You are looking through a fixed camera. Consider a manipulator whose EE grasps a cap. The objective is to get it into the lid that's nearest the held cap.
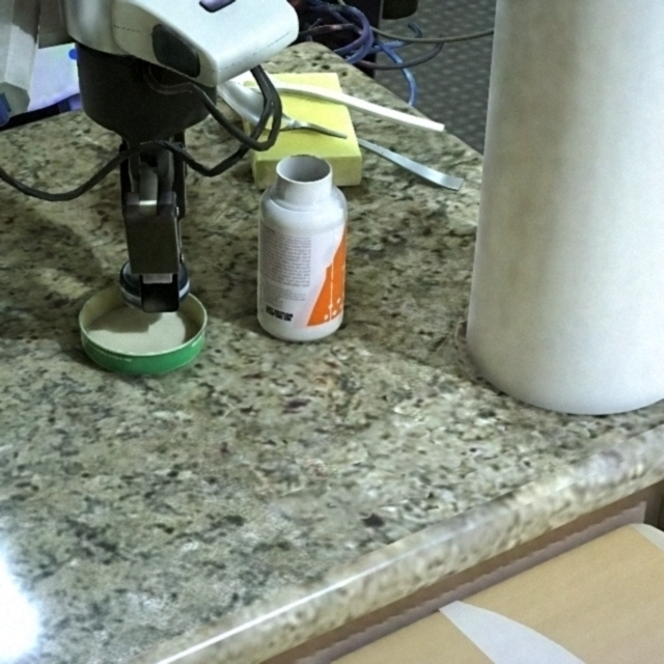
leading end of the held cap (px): [154, 291]
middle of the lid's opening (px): [142, 317]
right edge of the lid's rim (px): [204, 316]
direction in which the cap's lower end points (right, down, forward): [-0.01, 0.78, 0.63]
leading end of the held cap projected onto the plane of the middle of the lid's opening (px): [155, 296]
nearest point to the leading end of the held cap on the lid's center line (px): [142, 311]

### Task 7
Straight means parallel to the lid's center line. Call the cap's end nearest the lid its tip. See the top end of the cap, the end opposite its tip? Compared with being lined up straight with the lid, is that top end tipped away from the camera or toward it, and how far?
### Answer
Toward the camera, 4 degrees.

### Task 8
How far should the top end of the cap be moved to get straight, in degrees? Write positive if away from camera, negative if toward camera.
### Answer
+4°

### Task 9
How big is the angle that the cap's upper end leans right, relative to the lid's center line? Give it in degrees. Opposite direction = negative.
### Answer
-2

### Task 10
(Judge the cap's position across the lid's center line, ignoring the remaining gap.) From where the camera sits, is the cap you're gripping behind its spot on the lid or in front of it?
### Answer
Behind

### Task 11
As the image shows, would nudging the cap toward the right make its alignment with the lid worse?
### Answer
Yes
